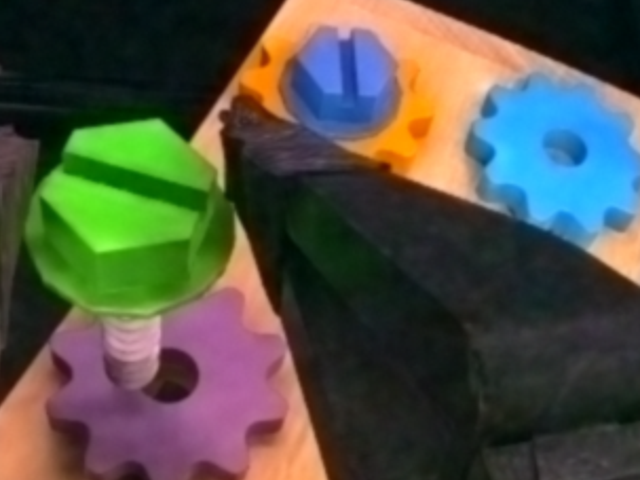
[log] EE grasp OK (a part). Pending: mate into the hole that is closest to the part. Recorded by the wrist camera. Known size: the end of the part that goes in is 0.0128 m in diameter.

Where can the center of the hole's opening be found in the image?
(168, 374)
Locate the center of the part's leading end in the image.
(131, 366)
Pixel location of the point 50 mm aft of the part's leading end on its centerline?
(129, 221)
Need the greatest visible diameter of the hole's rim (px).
62 px
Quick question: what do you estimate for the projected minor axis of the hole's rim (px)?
55 px
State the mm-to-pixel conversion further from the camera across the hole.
4.2
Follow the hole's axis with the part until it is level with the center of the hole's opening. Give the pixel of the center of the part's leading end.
(131, 396)
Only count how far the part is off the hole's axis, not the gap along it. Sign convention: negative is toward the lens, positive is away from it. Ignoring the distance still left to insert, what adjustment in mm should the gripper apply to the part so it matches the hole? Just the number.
5.3
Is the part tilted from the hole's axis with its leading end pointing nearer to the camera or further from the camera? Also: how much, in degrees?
nearer, 2 degrees
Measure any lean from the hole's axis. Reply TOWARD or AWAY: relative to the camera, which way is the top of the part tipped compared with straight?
AWAY
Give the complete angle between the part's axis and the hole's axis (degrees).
2 degrees
